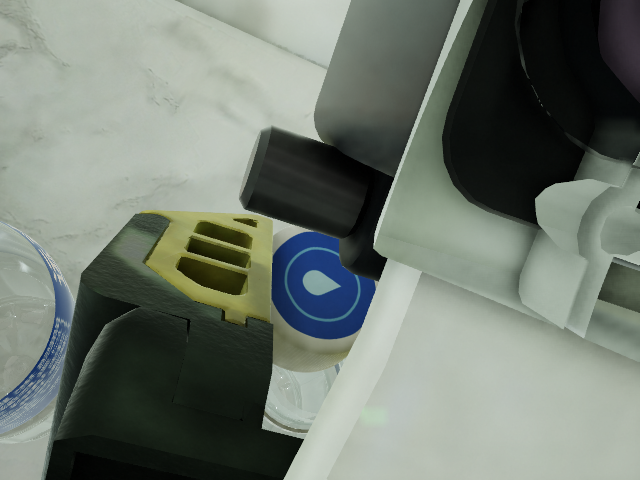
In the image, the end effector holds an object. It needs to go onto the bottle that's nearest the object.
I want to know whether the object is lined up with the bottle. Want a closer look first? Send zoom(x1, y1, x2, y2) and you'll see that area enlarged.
zoom(160, 140, 470, 450)
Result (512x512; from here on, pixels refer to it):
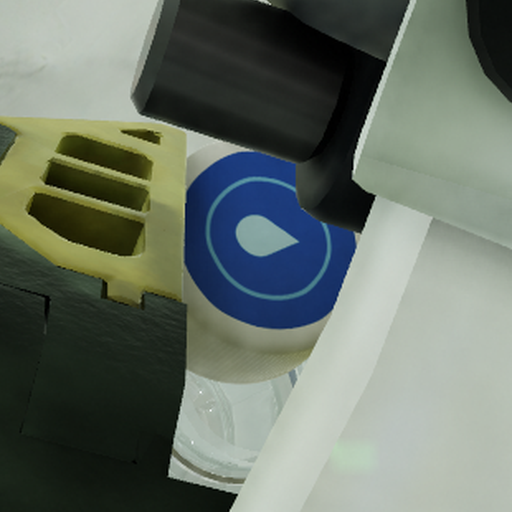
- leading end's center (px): (232,276)
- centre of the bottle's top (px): (264,368)
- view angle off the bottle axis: 17 degrees
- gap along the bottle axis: 3.6 mm
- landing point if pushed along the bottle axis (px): (227,281)
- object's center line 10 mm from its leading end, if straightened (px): (249,259)
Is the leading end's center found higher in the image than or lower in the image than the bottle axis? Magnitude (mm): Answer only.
12.2 mm higher
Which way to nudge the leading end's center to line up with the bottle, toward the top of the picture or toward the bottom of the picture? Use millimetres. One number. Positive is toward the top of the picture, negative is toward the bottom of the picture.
-12.2
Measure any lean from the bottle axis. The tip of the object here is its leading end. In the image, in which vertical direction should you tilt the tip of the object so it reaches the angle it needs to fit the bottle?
Up
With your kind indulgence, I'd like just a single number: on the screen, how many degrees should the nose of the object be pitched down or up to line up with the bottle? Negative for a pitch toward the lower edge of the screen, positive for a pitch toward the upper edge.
+7°
